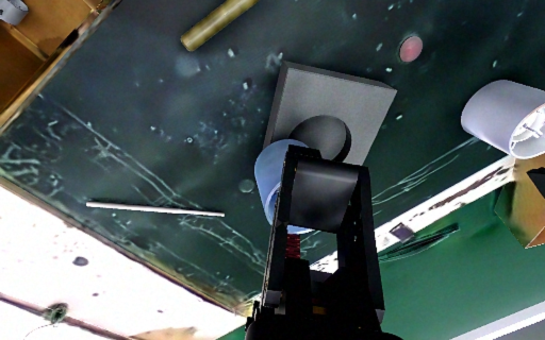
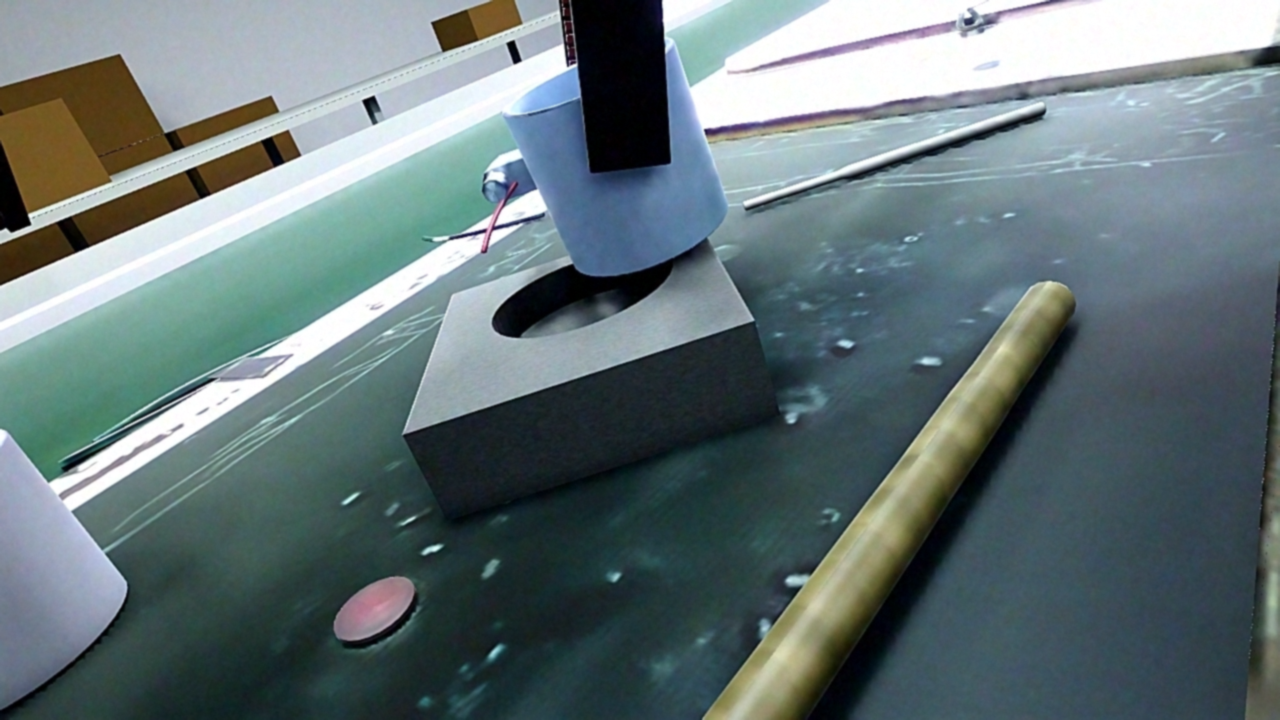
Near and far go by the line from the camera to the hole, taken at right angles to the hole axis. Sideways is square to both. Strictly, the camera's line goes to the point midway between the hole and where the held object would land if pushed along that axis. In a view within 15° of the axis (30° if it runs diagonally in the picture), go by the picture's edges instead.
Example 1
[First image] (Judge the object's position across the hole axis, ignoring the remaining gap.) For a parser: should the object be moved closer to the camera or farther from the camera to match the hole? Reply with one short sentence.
It should be moved closer to the camera.
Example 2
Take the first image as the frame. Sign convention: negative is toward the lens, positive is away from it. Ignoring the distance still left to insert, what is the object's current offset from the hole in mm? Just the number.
3.1
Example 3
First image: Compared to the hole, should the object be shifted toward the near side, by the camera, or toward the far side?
Toward the near side, 3.1 mm.
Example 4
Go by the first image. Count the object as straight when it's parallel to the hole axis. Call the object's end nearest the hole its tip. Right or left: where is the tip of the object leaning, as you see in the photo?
left
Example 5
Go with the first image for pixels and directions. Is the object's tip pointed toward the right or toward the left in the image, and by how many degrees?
Toward the left, 6°
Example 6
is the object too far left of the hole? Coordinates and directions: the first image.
yes
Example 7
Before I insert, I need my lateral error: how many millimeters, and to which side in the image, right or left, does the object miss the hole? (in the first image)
34.8 mm, left
